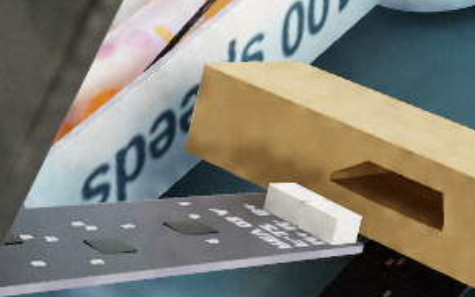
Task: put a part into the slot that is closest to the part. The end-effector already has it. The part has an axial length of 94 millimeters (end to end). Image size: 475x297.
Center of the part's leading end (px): (316, 209)
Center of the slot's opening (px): (388, 188)
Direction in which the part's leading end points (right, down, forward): [0.67, 0.06, 0.74]
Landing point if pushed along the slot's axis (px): (369, 200)
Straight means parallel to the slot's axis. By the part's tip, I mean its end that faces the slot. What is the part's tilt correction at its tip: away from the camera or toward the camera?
The tip needs 4° away from the camera.
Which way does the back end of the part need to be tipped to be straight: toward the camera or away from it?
The back end needs to be tipped toward the camera.
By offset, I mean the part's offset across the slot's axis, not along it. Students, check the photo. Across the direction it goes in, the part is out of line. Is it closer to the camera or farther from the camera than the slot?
Farther
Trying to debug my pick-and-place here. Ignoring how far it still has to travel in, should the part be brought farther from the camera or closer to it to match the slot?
Closer
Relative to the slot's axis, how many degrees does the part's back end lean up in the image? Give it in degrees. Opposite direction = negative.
+3
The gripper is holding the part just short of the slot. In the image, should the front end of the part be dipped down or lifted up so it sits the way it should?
up
